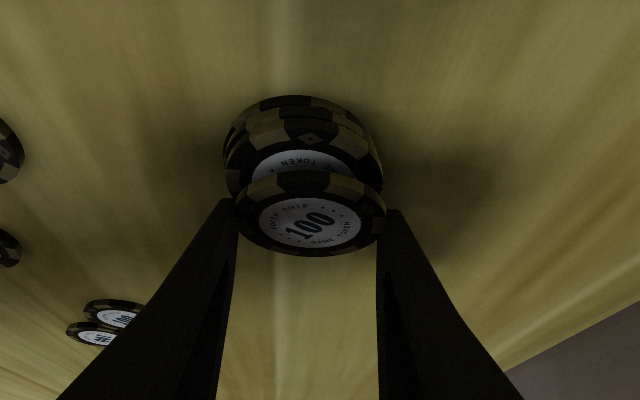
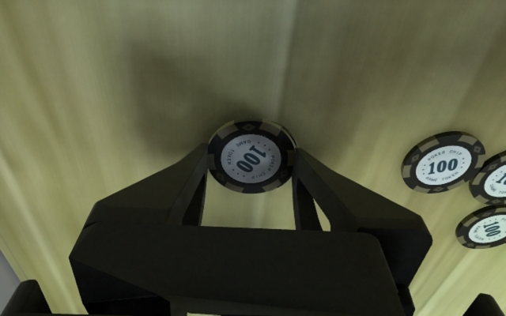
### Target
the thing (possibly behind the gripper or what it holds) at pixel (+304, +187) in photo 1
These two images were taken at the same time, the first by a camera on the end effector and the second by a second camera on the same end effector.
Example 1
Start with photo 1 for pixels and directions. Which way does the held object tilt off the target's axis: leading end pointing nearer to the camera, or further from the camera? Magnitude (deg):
5.2° nearer
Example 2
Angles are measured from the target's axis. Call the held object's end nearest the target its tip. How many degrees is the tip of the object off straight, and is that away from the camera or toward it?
5.2°, toward the camera
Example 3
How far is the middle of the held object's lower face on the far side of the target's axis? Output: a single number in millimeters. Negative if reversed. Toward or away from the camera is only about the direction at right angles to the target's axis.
+7.9
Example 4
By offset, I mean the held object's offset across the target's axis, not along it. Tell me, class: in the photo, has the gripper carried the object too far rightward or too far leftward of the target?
It has carried it too far rightward.
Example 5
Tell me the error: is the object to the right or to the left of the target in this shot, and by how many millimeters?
To the right, 2.1 millimeters
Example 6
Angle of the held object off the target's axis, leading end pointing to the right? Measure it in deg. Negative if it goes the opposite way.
-0.6
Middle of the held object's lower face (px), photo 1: (310, 215)
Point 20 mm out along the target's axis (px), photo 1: (299, 256)
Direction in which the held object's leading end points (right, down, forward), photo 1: [0.02, -0.84, 0.54]
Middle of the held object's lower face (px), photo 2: (250, 155)
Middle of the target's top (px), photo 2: (254, 164)
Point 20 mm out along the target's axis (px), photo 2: (255, 195)
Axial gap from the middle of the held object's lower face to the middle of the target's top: 2.9 mm
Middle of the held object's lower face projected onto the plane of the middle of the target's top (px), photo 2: (250, 151)
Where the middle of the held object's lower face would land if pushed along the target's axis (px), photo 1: (310, 206)
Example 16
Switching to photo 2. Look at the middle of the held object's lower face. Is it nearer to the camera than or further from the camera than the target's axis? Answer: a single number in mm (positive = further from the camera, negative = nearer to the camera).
-8.0
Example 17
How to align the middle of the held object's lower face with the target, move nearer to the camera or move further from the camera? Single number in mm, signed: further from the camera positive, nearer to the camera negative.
+8.0
